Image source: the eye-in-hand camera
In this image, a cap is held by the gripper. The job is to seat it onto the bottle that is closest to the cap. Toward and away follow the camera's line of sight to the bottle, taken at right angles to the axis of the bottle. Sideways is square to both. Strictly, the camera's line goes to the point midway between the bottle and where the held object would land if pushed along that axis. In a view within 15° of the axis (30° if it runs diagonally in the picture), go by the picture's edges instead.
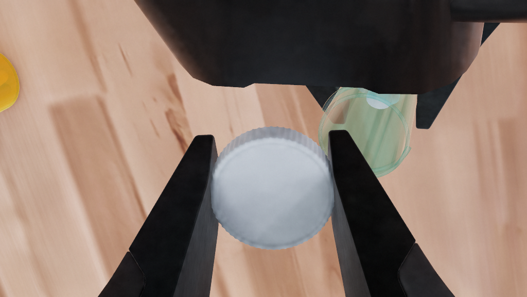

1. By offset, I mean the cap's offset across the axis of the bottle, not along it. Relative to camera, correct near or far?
Near
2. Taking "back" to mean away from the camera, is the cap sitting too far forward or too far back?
too far back
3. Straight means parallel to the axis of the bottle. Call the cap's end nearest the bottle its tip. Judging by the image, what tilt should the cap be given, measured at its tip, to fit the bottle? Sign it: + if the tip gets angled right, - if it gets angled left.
13°
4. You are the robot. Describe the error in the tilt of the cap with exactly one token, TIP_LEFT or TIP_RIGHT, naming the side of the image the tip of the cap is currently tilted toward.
TIP_LEFT
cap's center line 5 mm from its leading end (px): (272, 193)
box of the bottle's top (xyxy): [318, 94, 409, 179]
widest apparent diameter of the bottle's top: 93 px
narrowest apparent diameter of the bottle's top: 85 px
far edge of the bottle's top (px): (343, 175)
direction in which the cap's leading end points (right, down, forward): [0.04, -0.40, 0.92]
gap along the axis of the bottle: 28.2 mm
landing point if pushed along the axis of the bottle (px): (301, 136)
